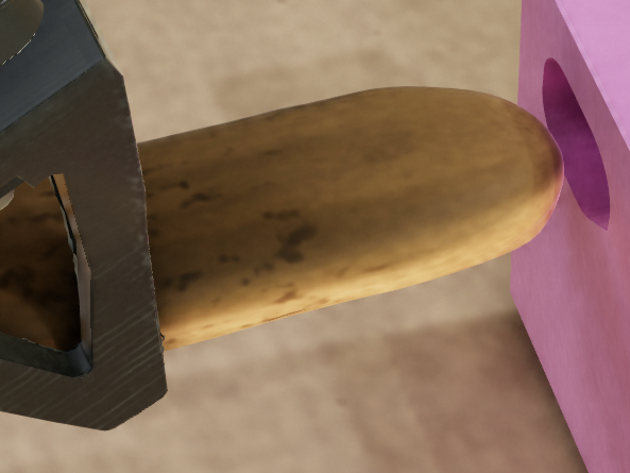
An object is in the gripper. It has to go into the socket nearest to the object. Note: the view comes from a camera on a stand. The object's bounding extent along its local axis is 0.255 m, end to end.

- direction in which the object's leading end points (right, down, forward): [0.94, -0.24, 0.26]
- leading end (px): (556, 152)

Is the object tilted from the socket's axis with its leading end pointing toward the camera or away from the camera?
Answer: away

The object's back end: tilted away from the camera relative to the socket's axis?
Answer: no
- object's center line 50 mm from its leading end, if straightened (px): (244, 214)
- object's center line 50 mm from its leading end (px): (253, 228)

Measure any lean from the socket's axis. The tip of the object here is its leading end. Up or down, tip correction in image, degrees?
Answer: Down 3°

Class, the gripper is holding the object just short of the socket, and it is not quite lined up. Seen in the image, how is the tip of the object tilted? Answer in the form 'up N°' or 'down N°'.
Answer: up 3°
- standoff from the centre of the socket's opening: 3.0 mm
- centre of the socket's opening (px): (575, 148)
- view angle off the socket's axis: 75°
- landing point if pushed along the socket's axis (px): (575, 148)
